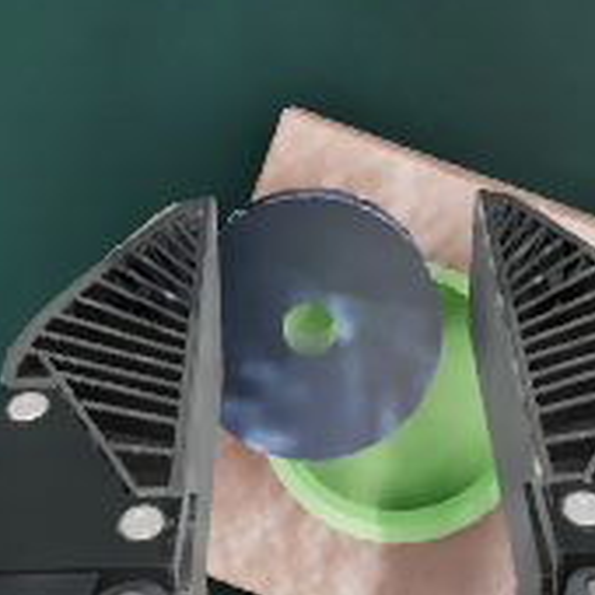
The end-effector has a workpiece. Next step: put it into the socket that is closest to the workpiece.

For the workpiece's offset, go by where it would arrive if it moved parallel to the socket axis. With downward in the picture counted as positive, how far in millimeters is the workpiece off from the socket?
-17.5 mm
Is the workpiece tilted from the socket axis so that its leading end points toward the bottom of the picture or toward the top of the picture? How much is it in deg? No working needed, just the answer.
2° up
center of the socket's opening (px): (397, 400)
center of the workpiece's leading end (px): (312, 309)
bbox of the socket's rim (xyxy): [272, 275, 522, 526]
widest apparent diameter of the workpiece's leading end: 249 px
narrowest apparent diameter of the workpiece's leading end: 245 px
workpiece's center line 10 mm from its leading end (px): (310, 323)
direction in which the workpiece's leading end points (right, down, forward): [0.02, -0.02, 1.00]
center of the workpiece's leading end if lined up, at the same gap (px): (398, 418)
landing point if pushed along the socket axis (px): (315, 297)
